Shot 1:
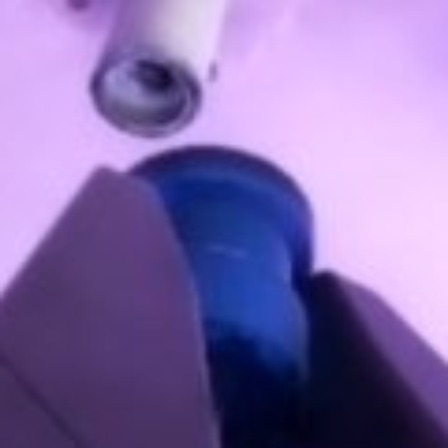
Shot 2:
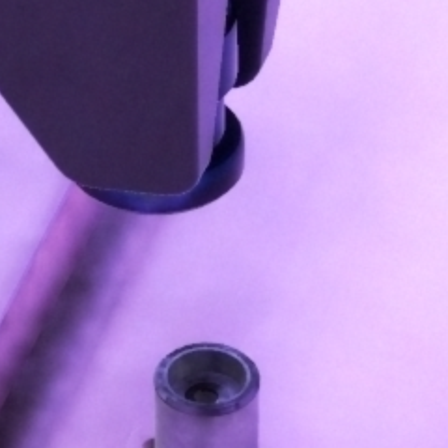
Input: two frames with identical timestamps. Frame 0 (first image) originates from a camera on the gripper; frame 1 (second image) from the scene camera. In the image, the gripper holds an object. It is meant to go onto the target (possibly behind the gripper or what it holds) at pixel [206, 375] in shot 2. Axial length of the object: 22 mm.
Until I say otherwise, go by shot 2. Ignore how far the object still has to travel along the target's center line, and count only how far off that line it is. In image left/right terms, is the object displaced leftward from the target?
Yes

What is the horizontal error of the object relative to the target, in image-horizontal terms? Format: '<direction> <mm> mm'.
left 4 mm

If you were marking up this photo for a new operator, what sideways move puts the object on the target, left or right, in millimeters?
Right, 4 mm

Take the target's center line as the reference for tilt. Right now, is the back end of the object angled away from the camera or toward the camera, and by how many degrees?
Away from the camera, 5 degrees

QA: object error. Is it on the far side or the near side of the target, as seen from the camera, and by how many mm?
Far side, 6 mm

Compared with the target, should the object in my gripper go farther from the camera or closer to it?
It should go closer to the camera.
